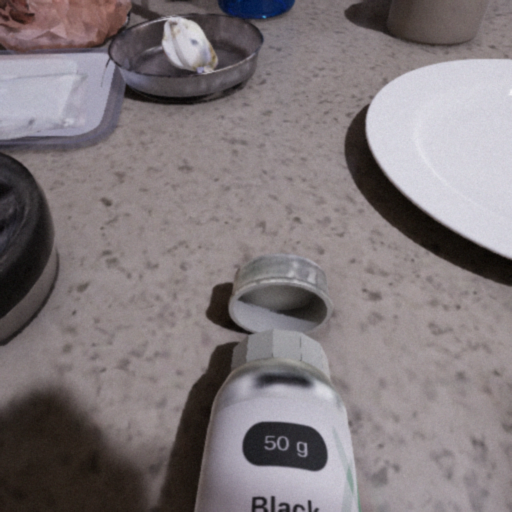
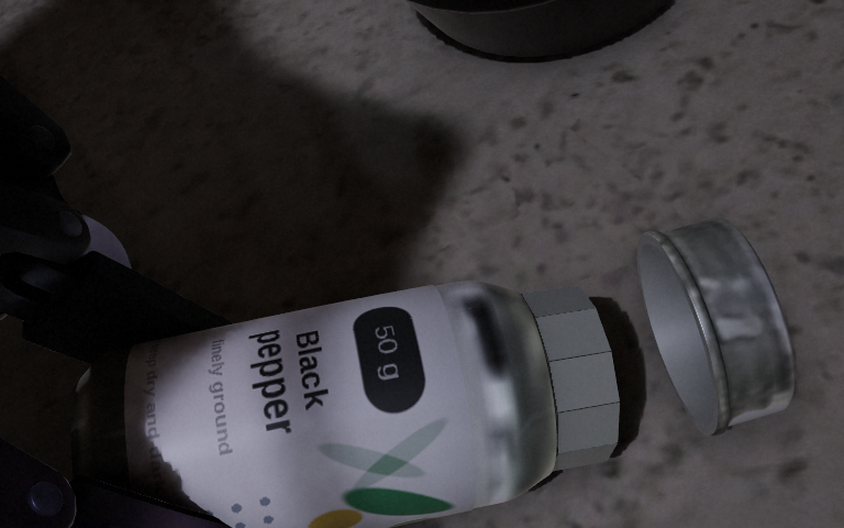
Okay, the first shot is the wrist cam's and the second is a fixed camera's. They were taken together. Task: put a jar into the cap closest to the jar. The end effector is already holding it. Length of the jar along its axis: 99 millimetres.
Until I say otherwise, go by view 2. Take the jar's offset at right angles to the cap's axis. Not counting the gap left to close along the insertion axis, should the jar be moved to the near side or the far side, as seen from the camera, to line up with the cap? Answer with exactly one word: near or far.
near
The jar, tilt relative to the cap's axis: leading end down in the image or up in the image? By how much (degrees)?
down, 6 degrees
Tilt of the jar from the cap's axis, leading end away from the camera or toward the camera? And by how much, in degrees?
away, 10 degrees
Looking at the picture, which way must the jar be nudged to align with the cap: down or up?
Up
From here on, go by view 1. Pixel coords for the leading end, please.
(278, 361)
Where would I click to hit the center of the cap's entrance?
(279, 311)
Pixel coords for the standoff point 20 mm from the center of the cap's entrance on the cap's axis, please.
(280, 357)
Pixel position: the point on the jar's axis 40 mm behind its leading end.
(278, 474)
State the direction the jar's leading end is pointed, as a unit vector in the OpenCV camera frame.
[0.05, -0.59, 0.80]
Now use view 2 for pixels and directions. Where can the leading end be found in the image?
(585, 371)
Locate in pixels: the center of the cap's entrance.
(675, 333)
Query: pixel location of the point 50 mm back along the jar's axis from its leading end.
(345, 412)
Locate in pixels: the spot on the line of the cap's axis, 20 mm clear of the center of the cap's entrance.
(580, 360)
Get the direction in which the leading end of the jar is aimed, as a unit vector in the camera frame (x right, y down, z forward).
[0.98, -0.14, 0.14]
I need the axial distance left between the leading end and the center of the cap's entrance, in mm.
19.2 mm
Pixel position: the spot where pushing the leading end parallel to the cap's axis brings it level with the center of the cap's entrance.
(674, 345)
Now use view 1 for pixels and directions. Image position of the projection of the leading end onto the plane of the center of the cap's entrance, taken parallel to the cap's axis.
(278, 318)
